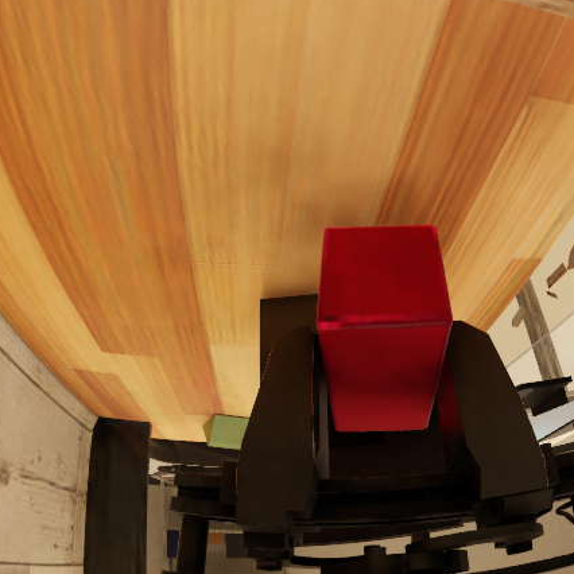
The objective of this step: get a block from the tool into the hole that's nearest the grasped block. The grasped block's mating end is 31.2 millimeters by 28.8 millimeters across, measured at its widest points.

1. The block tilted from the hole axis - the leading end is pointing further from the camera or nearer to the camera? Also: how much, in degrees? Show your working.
If it were straight, the block would be seen about 19° from end-on
It's seen about 27° from end-on
Its back end leans 27 - 19 = 8° further from the camera, so its leading end points nearer to the camera
=> nearer, 8°
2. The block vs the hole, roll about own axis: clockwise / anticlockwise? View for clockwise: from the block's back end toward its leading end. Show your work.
Across its leading end, its midline runs from (336, 390) to (423, 388)
Matched to the hole, that would run from (336, 394) to (423, 384)
So it's rolled about 6° clockwise
=> clockwise
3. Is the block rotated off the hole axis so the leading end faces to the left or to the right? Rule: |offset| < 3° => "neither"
neither
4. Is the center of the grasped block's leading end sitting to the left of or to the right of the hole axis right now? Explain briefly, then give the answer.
Leading end at (380, 390), hole at (337, 402)
Gap along the axis ≈ 5.1 mm
Pushed straight in, it lands at (379, 394)
Its miss has a component of 43.5 px to the right
Scale that way ≈ 2.96 px/mm
Offset = 43.5 / 2.96 = 14.7 mm
=> right
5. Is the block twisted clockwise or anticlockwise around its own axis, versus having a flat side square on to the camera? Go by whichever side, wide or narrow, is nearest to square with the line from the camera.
anticlockwise
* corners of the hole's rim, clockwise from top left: (291, 363), (374, 355), (387, 442), (296, 451)
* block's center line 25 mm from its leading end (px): (381, 350)
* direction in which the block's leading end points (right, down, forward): [0.03, 0.76, 0.65]
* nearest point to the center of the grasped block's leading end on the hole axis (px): (335, 397)
